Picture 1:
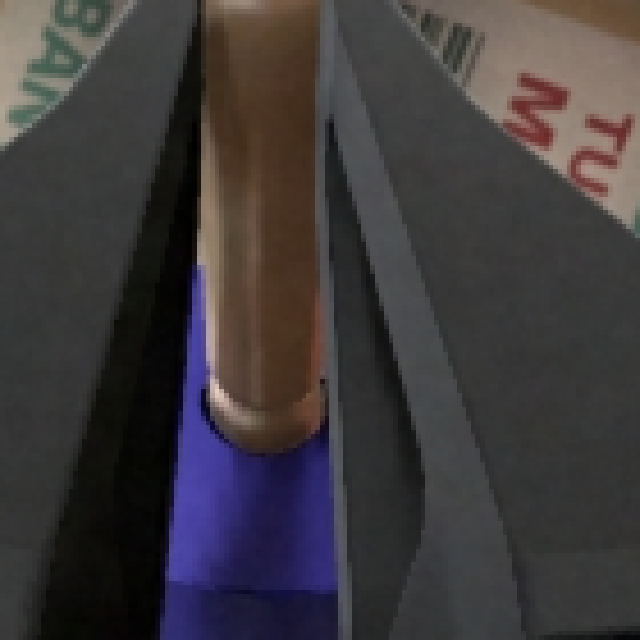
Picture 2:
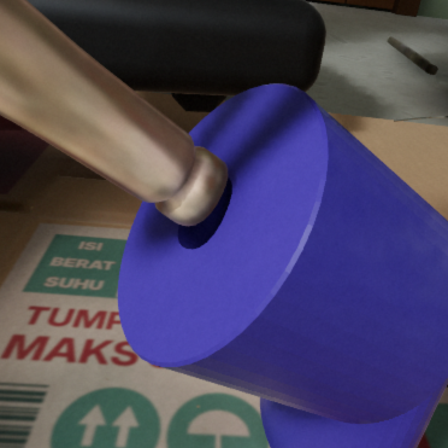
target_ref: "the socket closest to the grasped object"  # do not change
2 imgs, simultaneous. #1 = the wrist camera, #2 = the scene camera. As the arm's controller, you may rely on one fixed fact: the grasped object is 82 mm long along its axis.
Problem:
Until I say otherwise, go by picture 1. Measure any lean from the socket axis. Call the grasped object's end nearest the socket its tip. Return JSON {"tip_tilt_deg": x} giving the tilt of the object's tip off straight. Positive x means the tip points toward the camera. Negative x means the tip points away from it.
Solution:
{"tip_tilt_deg": -6}
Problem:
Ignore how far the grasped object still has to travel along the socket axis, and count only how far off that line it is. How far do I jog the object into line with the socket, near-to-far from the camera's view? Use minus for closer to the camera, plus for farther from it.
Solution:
+2.7 mm
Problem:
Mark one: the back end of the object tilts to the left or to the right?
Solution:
left
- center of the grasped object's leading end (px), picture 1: (265, 409)
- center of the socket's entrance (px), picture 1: (260, 409)
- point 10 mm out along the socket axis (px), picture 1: (268, 357)
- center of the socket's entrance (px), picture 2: (204, 210)
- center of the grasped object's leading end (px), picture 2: (200, 192)
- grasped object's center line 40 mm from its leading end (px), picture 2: (8, 56)
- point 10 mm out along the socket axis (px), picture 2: (163, 187)
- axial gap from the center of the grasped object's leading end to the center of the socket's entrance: 3.0 mm
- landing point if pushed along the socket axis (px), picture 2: (212, 199)
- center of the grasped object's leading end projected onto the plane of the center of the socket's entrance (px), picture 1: (263, 424)
